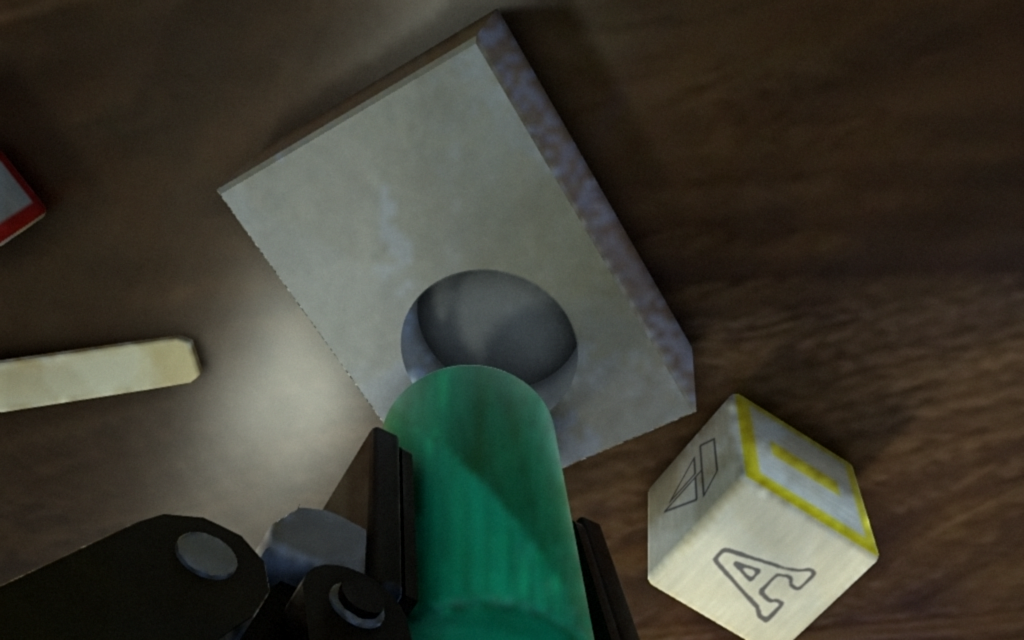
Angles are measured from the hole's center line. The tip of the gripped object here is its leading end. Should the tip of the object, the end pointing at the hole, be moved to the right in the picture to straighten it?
Yes
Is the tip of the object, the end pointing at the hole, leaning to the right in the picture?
No
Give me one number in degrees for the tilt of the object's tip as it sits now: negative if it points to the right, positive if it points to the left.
+10°
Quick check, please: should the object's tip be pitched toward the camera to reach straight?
Yes
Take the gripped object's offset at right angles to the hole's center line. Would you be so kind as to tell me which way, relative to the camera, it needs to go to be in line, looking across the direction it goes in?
Toward the camera
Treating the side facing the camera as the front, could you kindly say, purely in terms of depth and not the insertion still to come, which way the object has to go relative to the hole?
Toward the front
